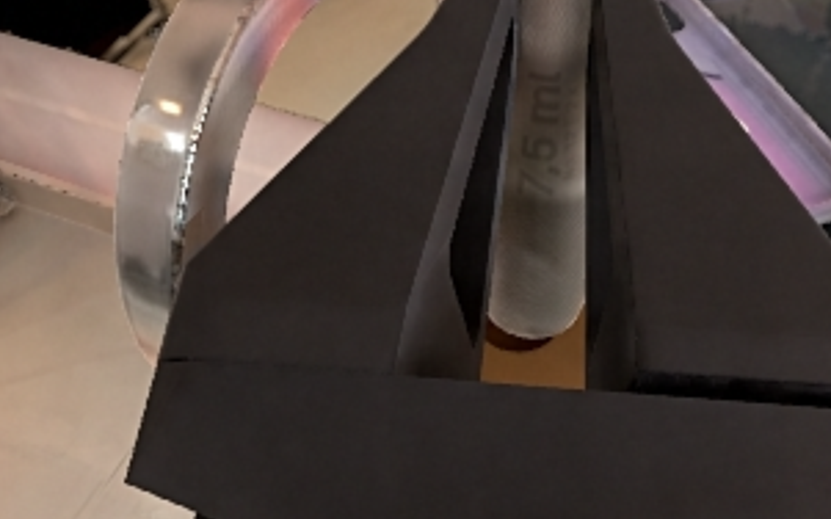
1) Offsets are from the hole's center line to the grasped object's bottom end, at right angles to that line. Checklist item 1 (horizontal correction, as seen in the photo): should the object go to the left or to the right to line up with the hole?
Left

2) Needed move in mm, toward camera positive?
-15.6 mm

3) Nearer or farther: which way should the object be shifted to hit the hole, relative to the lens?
Farther

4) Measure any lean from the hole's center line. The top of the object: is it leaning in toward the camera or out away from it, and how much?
Out away from the camera, 8 degrees
